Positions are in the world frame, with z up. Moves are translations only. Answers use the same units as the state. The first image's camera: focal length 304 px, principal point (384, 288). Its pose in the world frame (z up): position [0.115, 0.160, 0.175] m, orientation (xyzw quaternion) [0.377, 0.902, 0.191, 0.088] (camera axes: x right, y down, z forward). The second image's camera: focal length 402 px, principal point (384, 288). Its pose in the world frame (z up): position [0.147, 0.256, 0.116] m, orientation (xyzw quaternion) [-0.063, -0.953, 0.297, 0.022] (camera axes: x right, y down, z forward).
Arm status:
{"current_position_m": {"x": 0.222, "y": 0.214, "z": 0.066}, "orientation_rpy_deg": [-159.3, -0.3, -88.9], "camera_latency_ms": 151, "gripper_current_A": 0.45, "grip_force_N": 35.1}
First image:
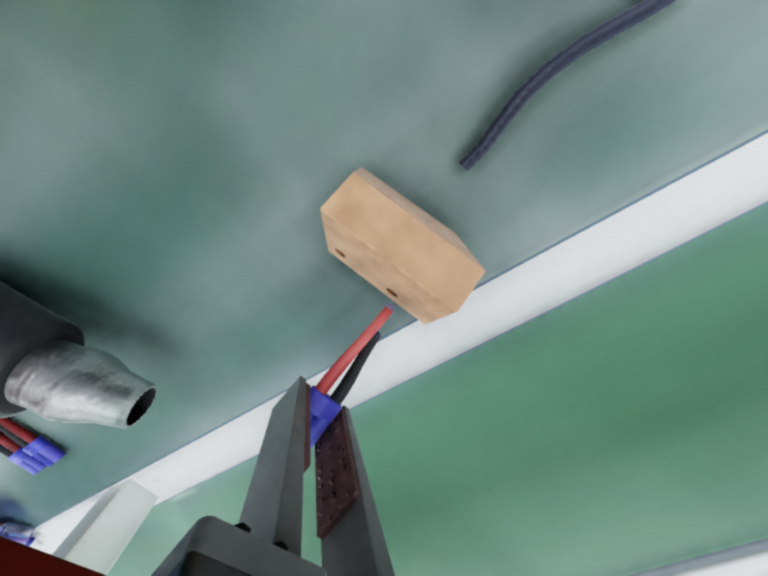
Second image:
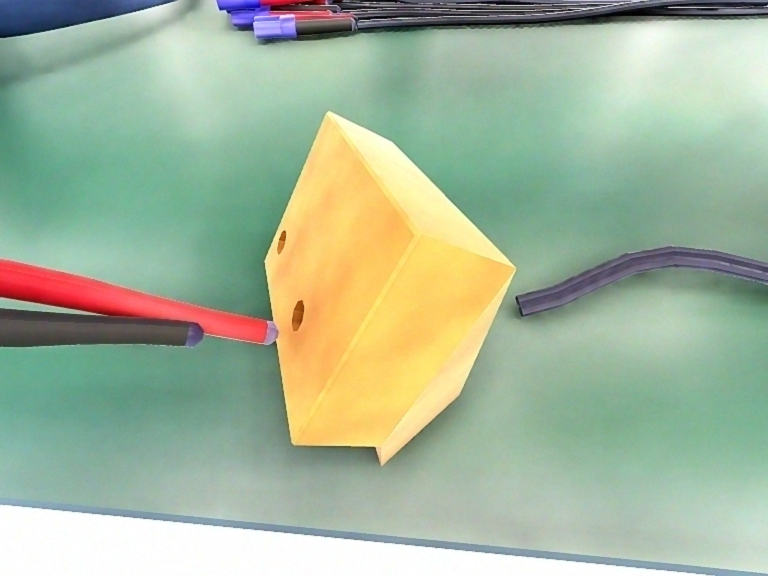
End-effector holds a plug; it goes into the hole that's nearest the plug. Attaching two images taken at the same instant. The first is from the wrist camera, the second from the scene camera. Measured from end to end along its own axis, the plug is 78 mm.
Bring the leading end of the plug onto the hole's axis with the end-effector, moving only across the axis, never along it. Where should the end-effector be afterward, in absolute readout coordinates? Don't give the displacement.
{"x": 0.221, "y": 0.209, "z": 0.067}
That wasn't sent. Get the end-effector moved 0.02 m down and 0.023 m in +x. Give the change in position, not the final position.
{"x": 0.023, "y": 0.000, "z": -0.020}
